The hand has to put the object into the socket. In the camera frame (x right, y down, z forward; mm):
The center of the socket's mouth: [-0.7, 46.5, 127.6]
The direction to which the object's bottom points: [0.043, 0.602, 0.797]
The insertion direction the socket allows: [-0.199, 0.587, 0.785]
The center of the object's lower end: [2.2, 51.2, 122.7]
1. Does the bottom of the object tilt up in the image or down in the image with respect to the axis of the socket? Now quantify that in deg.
0°
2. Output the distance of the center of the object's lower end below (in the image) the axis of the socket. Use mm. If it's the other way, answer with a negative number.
6.6
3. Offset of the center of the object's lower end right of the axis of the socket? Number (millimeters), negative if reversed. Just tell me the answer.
2.6
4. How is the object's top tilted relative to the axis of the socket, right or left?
Left
